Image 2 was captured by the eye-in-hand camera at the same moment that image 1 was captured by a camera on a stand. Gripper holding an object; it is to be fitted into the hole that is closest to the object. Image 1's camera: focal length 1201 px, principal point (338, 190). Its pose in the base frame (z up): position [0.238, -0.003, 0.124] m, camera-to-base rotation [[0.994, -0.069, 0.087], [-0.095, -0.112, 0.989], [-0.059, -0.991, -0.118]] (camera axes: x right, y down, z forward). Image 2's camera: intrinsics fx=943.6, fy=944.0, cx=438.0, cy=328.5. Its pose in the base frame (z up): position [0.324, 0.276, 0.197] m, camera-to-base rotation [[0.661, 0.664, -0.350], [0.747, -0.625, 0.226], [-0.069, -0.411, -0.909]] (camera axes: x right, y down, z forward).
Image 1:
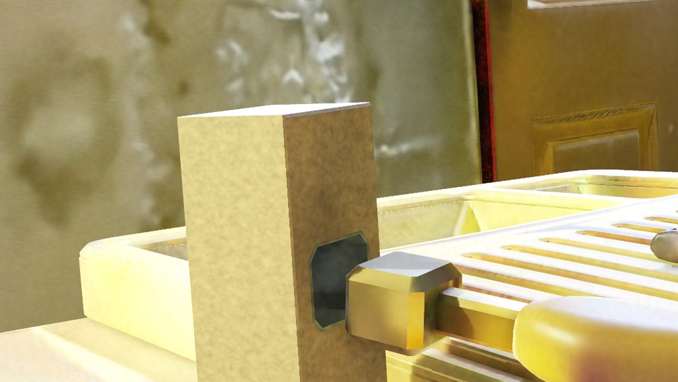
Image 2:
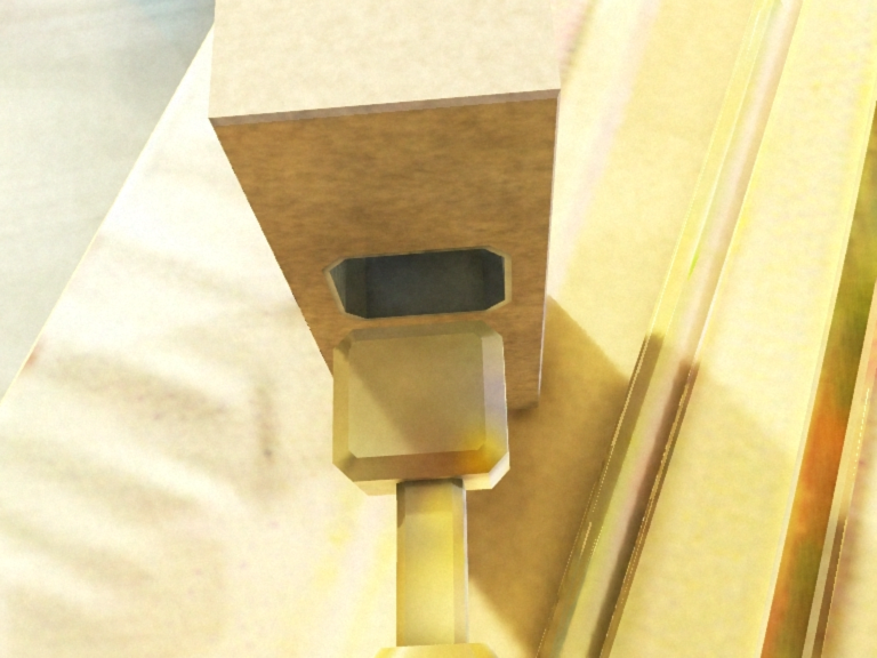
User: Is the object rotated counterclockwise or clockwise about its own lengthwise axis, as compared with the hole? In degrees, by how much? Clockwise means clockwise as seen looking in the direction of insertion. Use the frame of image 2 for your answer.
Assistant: counterclockwise, 1 deg

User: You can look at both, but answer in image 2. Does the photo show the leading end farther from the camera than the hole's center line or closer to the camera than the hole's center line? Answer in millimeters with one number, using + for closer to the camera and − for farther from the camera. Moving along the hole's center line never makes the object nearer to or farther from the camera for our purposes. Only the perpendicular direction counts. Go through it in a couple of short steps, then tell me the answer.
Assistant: Image 2: leading end at (421, 338), hole at (420, 286)
Image 1: leading end at (366, 293), hole at (341, 280)
Let g be the gap along the axis, d the offset away from image 2's camera, and s the offset to the right in image 2
s ≈ -0.2 mm
In image 2 it looks 8.4 mm out along the axis: 0.89 g + 0.46 d = 8.4
In image 1 it looks 3.1 mm across the axis (down is positive): 0.99 d - 0.16 s = 3.1
Solving: g = 7.8 mm, d = 3.1 mm
=> -3.1

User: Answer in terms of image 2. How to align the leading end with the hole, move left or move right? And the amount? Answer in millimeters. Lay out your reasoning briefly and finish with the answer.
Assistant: Leading end at (421, 338), hole at (420, 286)
Gap along the axis ≈ 7.8 mm
Pushed straight in, it lands at (419, 294)
Its miss has a component of 1.4 px left
Scale that way ≈ 6.18 px/mm
Offset = 1.4 / 6.18 = 0.2 mm
=> right, 0.2 mm

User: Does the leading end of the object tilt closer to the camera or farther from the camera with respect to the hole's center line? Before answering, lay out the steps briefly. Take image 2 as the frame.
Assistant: Leading end at (421, 338)
30 mm back along its center line: (430, 529)
If it were straight, that would be at (429, 525)
The difference has a component of 4.9 px farther from the camera
At about 1.51 px/mm, that's 4.9 / 1.51 = 3.2 mm
Its back end leans asin(3.2 / 30) = 6° that way, so its leading end points closer to the camera
=> closer
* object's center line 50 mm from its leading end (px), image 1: (541, 328)
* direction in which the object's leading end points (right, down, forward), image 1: [-0.83, -0.12, 0.54]
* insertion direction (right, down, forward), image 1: [-0.83, -0.02, 0.55]
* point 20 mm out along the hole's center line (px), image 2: (425, 403)
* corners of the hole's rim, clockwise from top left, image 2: (325, 260), (504, 246), (505, 308), (348, 320)
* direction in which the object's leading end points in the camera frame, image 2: [-0.05, -0.95, 0.31]
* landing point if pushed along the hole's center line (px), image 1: (341, 291)
